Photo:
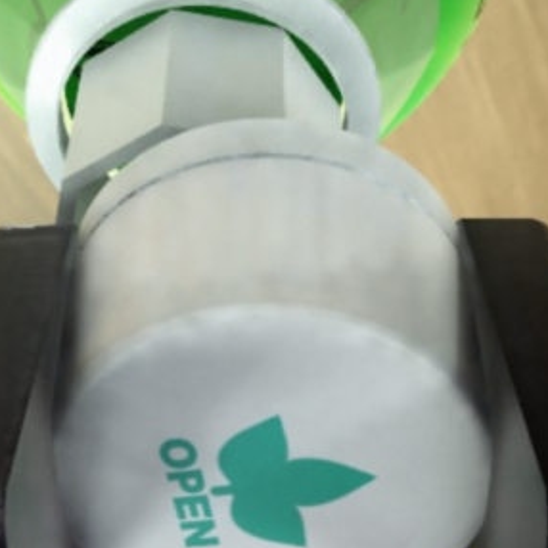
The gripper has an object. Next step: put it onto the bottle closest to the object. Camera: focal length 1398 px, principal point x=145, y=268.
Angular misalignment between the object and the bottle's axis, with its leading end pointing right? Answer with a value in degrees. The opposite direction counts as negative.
0

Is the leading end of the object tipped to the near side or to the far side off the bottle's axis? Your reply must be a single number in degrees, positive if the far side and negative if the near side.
1

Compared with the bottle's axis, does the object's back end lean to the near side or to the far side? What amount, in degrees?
near side, 1°

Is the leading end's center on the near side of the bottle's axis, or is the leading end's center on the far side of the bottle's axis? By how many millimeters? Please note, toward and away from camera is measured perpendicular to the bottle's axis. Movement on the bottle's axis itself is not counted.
near side, 2 mm

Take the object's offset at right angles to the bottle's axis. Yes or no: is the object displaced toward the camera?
Yes
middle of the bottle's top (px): x=194, y=250
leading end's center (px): x=266, y=281
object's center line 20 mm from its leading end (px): x=266, y=478
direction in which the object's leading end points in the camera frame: [0.07, -0.63, 0.77]
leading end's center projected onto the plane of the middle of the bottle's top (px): x=266, y=229
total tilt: 1°
